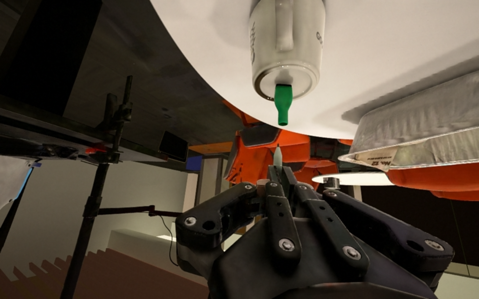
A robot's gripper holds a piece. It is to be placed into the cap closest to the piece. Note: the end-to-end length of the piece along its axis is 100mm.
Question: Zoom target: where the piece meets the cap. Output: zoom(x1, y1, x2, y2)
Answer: zoom(210, 80, 310, 180)
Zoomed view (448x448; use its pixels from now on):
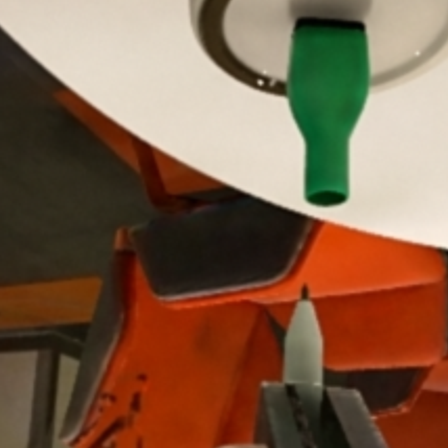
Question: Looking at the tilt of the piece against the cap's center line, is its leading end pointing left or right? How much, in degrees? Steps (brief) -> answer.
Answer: Leading end at (305, 281)
20 mm back along its center line: (302, 365)
If it were straight, that would be at (303, 365)
The difference has a component of 0.9 px left
At about 4.53 px/mm, that's 0.9 / 4.53 = 0.2 mm
Its tail end leans asin(0.2 / 20) = 1° that way, so its leading end points right
Answer: Right, 1°
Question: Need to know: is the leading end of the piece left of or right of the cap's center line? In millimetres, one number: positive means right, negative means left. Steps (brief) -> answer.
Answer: Leading end at (305, 281), cap at (326, 198)
Gap along the axis ≈ 22.0 mm
Pushed straight in, it lands at (306, 194)
Its miss has a component of 20.0 px left
Scale that way ≈ 4.26 px/mm
Offset = 20.0 / 4.26 = 4.7 mm
Answer: -4.7
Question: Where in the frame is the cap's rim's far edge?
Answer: (326, 206)
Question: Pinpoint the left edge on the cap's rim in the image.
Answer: (306, 199)
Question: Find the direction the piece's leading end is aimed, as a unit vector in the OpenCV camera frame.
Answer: [0.09, -0.96, 0.26]
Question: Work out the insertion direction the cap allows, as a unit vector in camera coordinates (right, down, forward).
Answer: [0.08, -0.96, 0.26]
